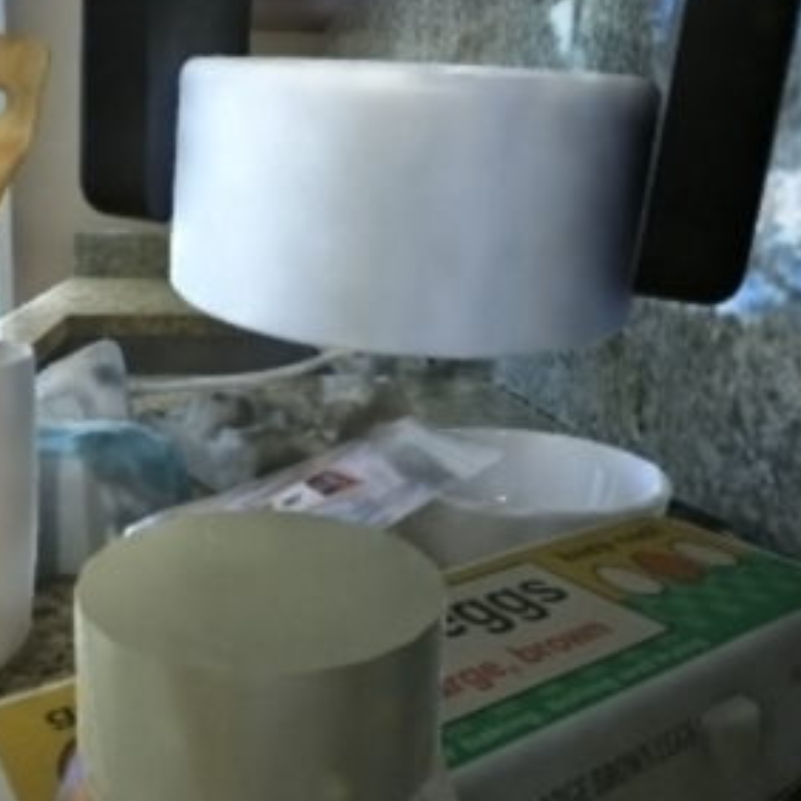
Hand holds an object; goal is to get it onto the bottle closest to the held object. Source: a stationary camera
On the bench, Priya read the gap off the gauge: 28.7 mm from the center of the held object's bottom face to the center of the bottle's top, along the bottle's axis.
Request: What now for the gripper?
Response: Tilt the object's tail end 2° left and 10° away from the camera, pivoting on its leading end. Move the object 12.1 mm left. Then push it straight on.
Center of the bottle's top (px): (260, 573)
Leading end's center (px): (395, 281)
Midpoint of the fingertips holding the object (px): (396, 245)
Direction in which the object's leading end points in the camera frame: [-0.04, 0.95, 0.31]
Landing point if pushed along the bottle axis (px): (385, 578)
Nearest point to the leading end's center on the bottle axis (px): (263, 279)
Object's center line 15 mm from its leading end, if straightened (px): (400, 114)
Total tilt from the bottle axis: 10°
